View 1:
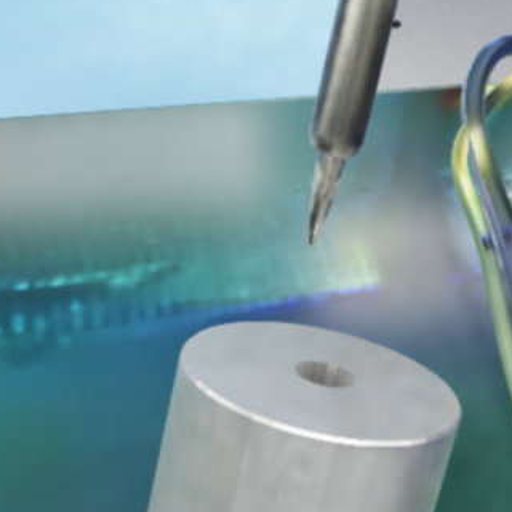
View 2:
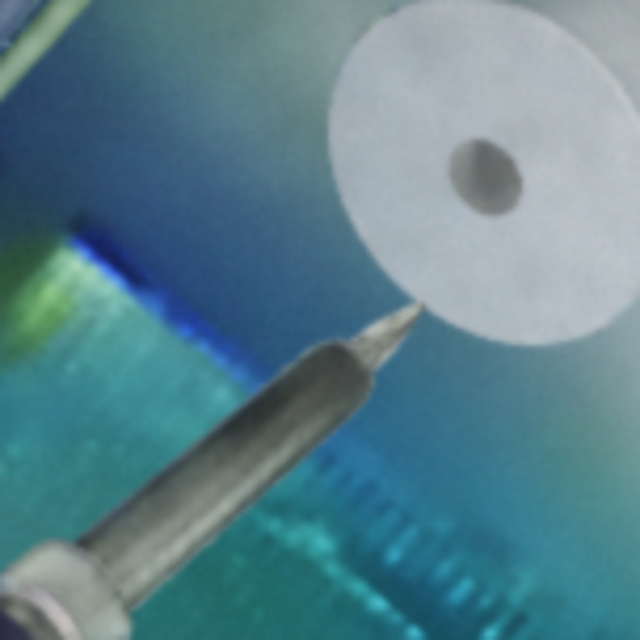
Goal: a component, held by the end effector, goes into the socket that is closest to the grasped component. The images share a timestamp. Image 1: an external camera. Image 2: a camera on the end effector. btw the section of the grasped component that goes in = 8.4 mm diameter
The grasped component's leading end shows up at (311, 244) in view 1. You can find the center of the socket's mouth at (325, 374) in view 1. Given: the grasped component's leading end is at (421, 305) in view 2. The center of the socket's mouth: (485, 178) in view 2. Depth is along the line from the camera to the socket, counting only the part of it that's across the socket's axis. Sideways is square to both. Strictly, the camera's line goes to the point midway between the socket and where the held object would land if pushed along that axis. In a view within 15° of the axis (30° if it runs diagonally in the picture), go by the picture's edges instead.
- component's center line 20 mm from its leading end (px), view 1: (341, 117)
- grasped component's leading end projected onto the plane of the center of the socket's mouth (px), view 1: (283, 364)
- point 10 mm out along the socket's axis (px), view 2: (442, 213)

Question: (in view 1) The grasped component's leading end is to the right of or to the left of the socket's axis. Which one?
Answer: left

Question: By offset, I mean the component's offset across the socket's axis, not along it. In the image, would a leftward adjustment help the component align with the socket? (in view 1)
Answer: No
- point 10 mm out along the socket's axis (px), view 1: (339, 316)
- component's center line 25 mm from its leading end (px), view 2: (293, 414)
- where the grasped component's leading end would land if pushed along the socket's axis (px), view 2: (509, 229)

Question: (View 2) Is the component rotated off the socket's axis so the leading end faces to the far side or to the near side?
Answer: near side

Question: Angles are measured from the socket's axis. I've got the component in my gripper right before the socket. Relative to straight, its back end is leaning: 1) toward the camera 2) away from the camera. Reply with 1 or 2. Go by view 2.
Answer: 2
